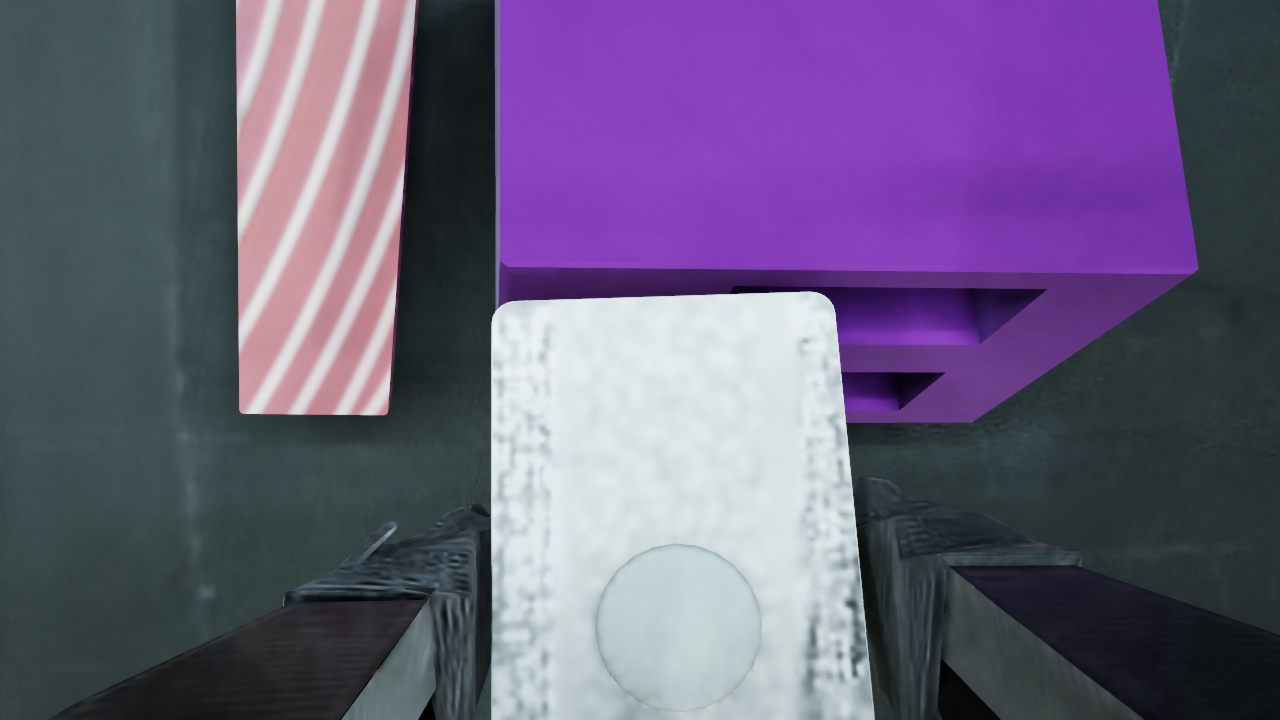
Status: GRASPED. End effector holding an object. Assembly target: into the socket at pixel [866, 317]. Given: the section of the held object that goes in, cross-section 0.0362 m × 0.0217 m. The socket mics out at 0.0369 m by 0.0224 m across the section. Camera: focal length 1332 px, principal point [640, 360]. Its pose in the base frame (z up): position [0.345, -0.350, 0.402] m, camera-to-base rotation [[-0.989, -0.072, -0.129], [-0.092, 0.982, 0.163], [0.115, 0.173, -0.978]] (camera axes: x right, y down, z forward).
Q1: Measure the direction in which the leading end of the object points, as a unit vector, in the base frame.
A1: [0.05, -0.85, -0.52]
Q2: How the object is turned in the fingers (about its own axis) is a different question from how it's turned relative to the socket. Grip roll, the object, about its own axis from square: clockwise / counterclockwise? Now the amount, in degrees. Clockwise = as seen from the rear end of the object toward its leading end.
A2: counterclockwise, 2°
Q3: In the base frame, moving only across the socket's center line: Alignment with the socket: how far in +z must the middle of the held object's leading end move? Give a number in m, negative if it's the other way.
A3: -0.0069
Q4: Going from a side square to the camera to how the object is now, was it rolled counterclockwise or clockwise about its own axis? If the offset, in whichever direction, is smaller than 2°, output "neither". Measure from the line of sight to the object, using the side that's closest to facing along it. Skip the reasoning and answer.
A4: neither
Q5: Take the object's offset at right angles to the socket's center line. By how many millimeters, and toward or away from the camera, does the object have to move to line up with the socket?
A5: 13.3 mm away from the camera.
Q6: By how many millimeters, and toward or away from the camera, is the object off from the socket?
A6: 13.3 mm toward the camera.
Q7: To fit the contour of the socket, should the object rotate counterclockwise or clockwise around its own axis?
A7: clockwise
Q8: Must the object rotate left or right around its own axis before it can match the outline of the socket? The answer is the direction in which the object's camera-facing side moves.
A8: right
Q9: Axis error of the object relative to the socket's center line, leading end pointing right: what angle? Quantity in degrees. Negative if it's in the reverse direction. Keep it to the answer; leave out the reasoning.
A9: -1
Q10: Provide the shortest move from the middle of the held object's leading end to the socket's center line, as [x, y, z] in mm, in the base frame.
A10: [-26.5, 1.6, -6.9]
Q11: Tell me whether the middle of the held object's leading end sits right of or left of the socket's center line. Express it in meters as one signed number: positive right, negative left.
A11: -0.0240
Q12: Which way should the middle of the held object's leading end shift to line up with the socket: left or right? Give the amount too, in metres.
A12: right, 0.0240 m
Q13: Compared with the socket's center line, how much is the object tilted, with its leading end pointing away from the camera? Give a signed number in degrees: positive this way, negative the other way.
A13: 5
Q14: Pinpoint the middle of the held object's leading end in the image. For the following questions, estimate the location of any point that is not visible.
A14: [661, 334]
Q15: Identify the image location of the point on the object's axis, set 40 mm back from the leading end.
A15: [676, 695]
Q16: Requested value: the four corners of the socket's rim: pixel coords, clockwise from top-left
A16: [733, 286], [1047, 289], [979, 345], [702, 343]
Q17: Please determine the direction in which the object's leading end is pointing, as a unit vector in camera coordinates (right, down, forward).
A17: [-0.03, -0.93, 0.36]
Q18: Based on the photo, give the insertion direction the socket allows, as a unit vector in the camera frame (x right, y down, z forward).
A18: [-0.03, -0.96, 0.28]
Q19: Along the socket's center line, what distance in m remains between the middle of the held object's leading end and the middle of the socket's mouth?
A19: 0.0047 m
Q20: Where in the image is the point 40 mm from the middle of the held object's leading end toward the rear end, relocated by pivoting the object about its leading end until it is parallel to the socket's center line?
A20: [674, 698]
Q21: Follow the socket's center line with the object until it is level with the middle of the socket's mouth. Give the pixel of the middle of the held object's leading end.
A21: [660, 295]
